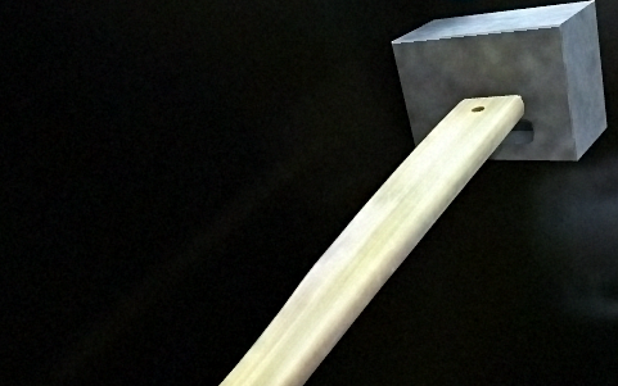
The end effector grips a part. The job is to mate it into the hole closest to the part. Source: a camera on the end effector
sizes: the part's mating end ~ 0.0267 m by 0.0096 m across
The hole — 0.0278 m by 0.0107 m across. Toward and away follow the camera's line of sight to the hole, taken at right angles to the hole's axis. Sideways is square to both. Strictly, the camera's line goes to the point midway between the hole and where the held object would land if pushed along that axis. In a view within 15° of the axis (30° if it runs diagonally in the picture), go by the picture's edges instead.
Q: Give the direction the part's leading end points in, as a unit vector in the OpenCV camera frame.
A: [0.46, -0.57, 0.68]

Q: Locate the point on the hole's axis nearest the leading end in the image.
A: x=493, y=139

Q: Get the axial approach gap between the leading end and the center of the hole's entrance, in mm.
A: 8.8 mm

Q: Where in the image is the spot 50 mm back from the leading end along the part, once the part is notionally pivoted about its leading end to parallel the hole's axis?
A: x=428, y=156

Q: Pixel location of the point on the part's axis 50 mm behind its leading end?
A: x=438, y=171

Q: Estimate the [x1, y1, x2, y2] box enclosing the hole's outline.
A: [470, 118, 535, 144]

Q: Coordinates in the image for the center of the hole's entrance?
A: x=502, y=131

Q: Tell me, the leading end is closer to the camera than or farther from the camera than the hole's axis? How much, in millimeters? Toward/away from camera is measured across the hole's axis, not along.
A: closer, 10.2 mm

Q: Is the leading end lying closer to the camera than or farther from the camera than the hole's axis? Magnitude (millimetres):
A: closer, 10.2 mm

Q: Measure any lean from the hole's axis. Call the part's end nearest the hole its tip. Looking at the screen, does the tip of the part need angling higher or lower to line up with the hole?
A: Lower

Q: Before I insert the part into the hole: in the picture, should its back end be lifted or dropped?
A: Lifted

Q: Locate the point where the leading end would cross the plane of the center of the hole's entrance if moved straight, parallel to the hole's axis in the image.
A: x=503, y=98
